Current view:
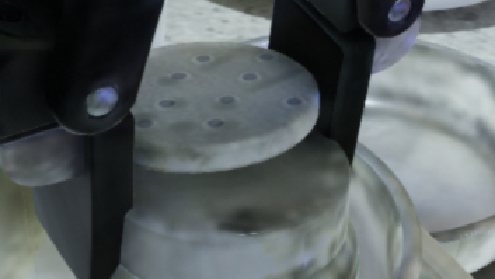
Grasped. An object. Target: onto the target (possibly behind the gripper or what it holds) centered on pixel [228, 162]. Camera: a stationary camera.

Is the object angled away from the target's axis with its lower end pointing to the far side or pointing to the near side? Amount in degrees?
Near side, 1.4 degrees
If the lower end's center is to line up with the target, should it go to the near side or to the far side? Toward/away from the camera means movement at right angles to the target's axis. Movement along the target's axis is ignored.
Near side
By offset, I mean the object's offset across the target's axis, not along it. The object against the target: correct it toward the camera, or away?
toward the camera
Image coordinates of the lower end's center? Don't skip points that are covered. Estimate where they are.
[203, 114]
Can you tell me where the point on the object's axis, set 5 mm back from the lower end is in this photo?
[201, 88]
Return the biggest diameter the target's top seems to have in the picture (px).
251 px
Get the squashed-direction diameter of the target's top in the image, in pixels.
133 px
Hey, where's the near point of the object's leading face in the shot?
[202, 175]
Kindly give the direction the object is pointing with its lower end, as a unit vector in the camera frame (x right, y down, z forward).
[-0.05, 0.87, 0.49]
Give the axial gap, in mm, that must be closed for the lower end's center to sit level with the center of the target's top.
5.3 mm
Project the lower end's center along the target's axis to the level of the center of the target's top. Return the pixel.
[203, 141]
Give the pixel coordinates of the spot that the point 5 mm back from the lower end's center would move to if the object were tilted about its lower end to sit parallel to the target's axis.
[202, 88]
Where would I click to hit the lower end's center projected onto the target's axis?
[228, 135]
